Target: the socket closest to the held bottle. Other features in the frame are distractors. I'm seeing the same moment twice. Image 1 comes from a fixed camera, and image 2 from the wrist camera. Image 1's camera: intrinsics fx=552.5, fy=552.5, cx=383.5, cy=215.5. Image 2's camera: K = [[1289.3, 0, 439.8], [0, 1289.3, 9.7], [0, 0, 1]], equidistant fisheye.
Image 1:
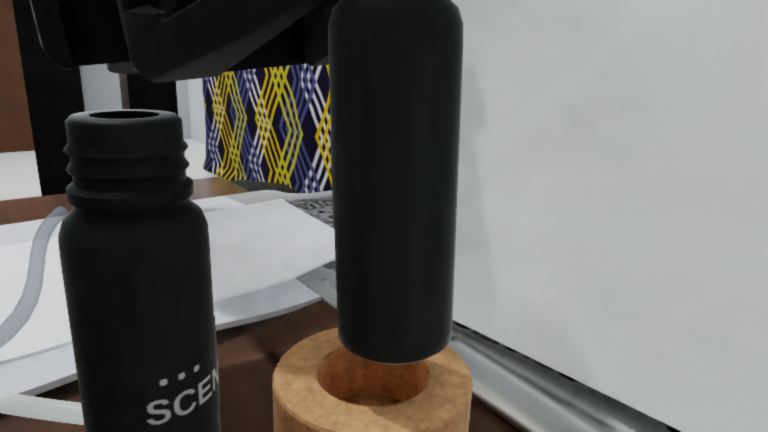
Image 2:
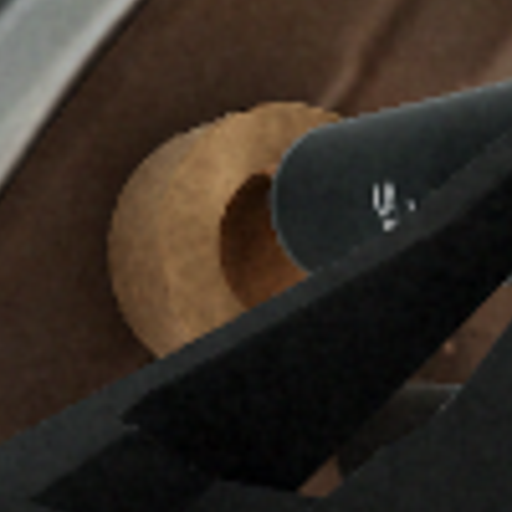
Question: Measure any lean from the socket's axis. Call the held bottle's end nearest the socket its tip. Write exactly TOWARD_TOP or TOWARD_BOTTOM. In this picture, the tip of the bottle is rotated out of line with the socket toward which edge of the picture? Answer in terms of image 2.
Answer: TOWARD_TOP

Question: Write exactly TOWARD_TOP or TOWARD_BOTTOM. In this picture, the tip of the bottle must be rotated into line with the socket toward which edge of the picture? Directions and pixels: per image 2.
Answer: TOWARD_BOTTOM

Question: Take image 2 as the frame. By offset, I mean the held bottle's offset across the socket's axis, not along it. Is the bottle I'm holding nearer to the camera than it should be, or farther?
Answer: It's farther than it should be.

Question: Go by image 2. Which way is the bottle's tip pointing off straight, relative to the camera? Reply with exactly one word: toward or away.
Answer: toward

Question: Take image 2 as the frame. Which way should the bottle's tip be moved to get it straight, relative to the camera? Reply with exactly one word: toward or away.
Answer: away

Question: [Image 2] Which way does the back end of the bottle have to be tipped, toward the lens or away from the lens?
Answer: Toward the lens

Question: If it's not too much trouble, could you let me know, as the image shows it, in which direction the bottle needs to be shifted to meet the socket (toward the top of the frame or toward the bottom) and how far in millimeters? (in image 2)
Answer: Toward the bottom of the frame, 4.7 mm

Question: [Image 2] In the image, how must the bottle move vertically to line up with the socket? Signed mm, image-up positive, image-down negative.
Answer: -4.7 mm
